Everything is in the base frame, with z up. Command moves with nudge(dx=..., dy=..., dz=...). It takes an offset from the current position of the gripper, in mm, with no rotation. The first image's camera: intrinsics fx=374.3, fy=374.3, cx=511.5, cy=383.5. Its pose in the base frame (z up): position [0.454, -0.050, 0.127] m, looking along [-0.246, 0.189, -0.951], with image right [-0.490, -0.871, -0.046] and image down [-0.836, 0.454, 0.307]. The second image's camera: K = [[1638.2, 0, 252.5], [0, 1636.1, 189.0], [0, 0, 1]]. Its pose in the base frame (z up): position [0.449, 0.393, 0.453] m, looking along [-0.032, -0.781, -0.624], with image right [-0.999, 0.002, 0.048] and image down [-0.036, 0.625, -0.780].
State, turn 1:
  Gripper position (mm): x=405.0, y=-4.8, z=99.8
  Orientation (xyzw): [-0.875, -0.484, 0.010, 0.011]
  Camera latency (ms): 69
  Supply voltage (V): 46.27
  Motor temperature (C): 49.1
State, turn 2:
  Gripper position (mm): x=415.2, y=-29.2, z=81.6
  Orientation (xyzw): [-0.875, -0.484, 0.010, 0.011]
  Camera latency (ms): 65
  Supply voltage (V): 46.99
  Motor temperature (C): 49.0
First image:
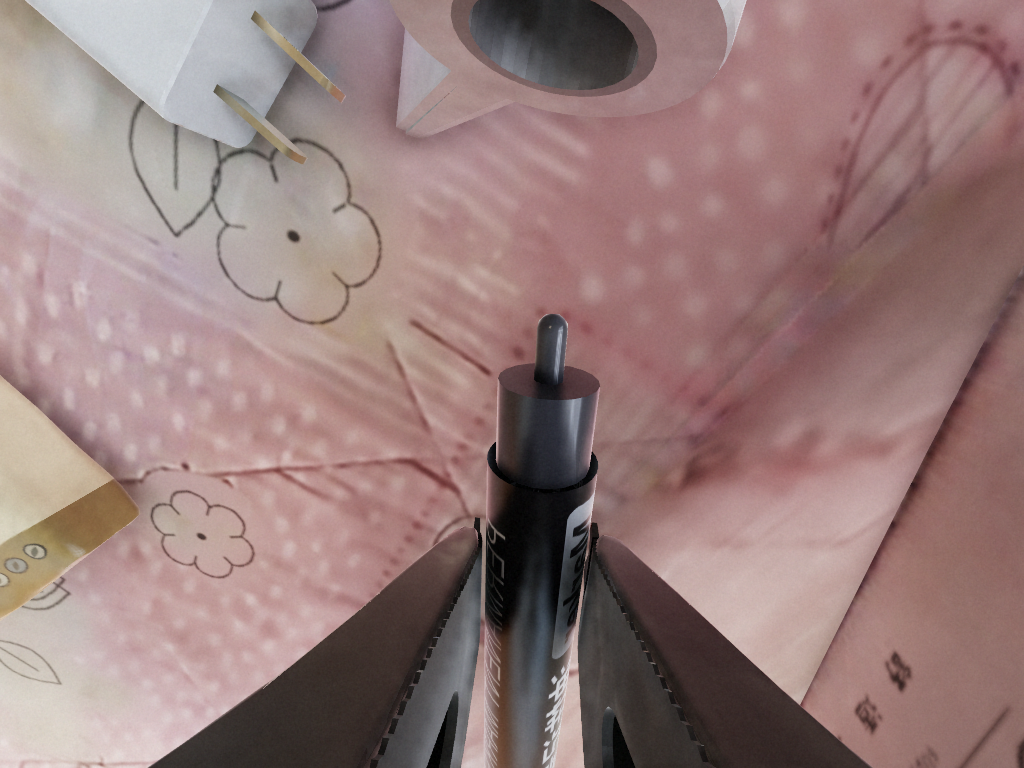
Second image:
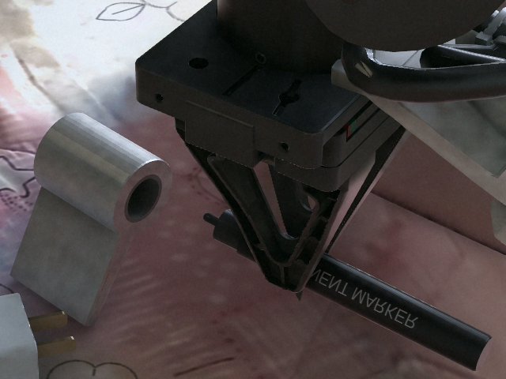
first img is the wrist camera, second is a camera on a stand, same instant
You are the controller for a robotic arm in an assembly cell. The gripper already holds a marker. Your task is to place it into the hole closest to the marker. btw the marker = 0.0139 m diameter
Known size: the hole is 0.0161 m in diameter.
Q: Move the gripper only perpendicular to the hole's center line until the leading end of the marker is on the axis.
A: nudge(dx=3.7, dy=4.3, dz=-2.6)

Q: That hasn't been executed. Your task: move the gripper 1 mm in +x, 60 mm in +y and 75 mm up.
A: nudge(dx=1.0, dy=60.0, dz=75.0)

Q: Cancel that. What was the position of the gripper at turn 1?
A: x=405.0, y=-4.8, z=99.8
